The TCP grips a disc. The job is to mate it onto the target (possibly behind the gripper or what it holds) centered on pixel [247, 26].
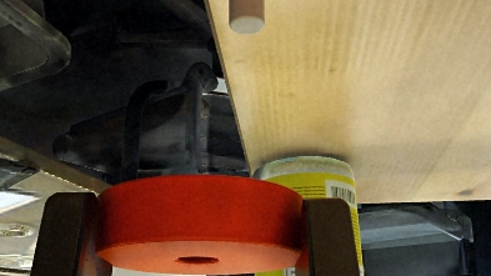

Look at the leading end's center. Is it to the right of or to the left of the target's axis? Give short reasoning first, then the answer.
Leading end at [200, 203], target at [247, 26]
Gap along the axis ≈ 34.0 mm
Pushed straight on, it lands at [201, 31]
Its miss has a component of 46.0 px left
Scale that way ≈ 5.23 px/mm
Offset = 46.0 / 5.23 = 8.8 mm
=> Left

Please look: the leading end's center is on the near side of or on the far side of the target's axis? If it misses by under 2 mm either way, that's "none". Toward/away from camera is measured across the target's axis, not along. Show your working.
Leading end at [200, 203], target at [247, 26]
Gap along the axis ≈ 34.0 mm
Pushed straight on, it lands at [201, 31]
Its miss has a component of 4.0 px to the far side
Scale that way ≈ 2.61 px/mm
Offset = 4.0 / 2.61 = 1.5 mm
=> none
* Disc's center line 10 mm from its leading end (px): [200, 259]
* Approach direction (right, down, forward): [0.00, -0.96, 0.28]
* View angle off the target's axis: 61°
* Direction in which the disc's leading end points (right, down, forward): [0.01, -0.96, 0.29]
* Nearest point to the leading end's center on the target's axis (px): [250, 200]
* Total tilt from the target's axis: 1°
